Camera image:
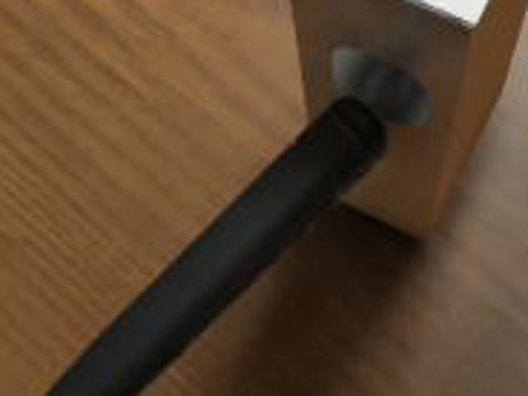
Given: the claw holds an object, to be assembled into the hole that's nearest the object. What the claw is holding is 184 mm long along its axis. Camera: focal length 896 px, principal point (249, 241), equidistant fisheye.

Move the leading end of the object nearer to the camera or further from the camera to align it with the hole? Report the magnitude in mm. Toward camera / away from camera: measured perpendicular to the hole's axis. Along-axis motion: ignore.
Nearer, 6 mm

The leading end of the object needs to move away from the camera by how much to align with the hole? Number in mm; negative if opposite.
-6

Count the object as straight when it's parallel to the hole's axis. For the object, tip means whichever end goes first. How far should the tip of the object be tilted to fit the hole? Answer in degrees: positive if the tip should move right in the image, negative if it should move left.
-16°

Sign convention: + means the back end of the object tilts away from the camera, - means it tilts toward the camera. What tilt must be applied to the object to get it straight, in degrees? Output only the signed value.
-14
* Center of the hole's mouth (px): (379, 89)
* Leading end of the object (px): (374, 114)
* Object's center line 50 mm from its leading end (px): (172, 314)
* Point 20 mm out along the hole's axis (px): (324, 186)
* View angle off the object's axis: 81°
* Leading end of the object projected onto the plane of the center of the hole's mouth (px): (379, 104)
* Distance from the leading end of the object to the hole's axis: 6 mm
